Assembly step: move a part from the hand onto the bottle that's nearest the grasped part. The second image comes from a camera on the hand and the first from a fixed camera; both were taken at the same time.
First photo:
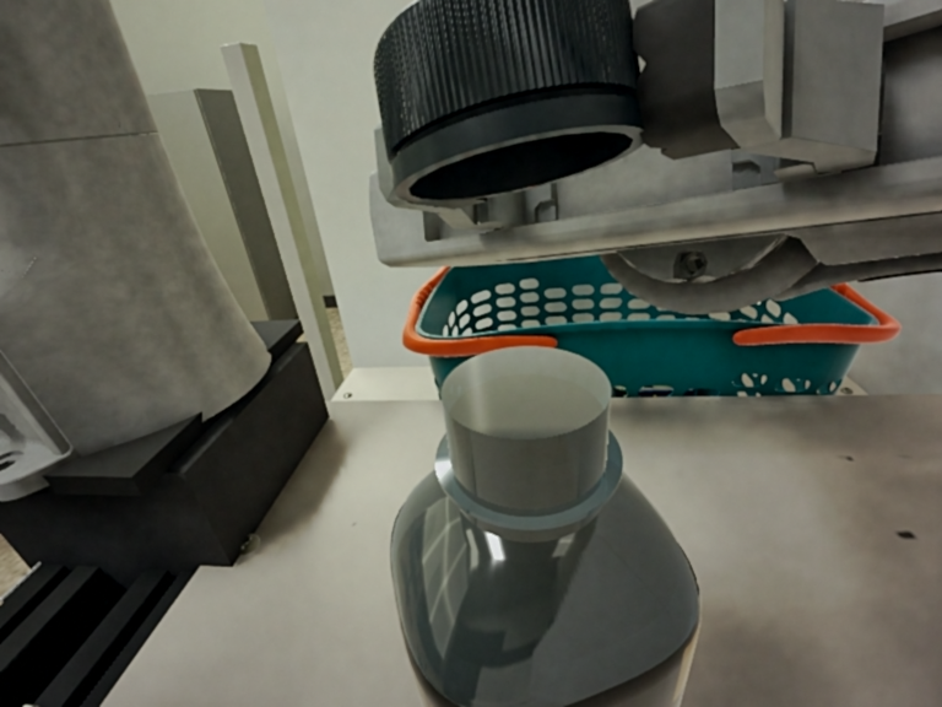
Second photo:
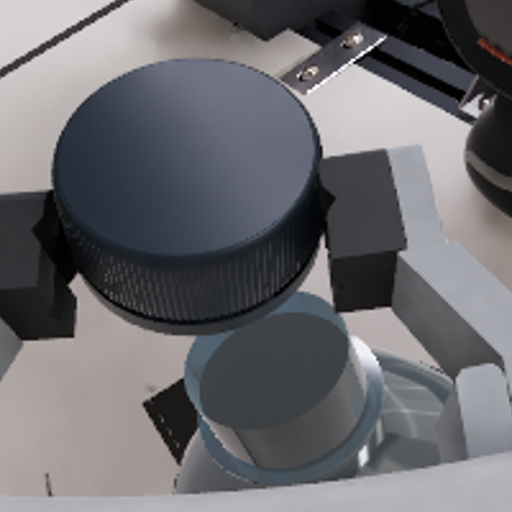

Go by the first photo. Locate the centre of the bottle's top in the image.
(523, 385)
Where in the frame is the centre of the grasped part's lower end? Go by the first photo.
(517, 172)
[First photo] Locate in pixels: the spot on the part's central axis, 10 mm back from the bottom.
(506, 105)
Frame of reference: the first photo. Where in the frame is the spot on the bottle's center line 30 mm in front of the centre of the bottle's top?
(517, 230)
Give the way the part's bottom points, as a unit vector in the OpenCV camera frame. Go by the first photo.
[0.19, 0.97, 0.17]
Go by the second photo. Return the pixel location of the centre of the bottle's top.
(264, 355)
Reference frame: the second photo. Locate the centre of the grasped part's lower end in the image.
(196, 226)
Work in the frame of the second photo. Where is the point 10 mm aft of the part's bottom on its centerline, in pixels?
(190, 186)
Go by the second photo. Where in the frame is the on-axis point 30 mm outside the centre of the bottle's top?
(211, 255)
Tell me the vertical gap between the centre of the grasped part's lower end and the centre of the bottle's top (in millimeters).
38.6
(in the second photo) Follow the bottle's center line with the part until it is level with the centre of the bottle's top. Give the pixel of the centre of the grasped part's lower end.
(268, 362)
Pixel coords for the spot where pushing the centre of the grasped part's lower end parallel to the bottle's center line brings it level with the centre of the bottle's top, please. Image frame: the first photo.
(525, 380)
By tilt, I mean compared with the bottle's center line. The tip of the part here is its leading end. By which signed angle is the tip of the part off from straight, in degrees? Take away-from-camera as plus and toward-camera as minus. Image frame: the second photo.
+15°
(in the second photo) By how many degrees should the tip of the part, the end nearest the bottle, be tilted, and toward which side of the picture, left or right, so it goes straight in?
11° to the right
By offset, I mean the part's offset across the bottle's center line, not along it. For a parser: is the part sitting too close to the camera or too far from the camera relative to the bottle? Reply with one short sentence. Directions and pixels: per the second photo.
It is too close to the camera.
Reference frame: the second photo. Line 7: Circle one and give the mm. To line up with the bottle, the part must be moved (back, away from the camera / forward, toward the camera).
Back, away from the camera, 1.8 mm
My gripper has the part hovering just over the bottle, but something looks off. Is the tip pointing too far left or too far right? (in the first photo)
Too far right.
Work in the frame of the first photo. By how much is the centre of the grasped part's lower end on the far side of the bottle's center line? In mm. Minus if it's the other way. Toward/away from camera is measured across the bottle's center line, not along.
1.8
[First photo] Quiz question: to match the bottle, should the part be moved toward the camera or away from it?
Toward it
